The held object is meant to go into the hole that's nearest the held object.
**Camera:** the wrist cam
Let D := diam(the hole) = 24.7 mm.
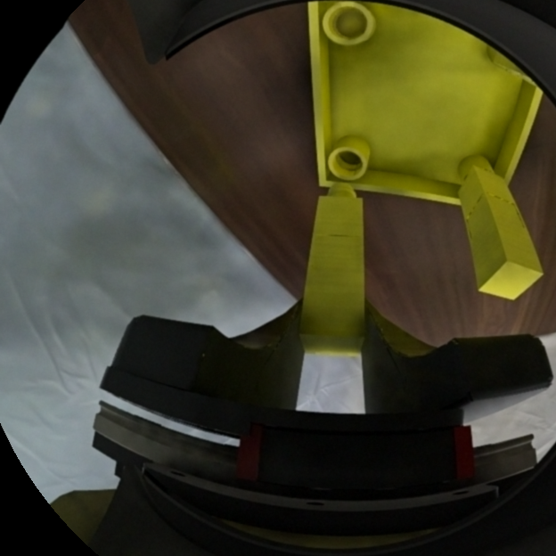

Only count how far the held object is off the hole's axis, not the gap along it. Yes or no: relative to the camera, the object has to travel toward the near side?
Yes
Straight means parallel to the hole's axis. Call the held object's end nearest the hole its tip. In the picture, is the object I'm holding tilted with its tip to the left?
Yes
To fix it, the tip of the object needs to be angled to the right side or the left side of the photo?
It needs to be angled to the right side.
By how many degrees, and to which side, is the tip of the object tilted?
8.0° to the left
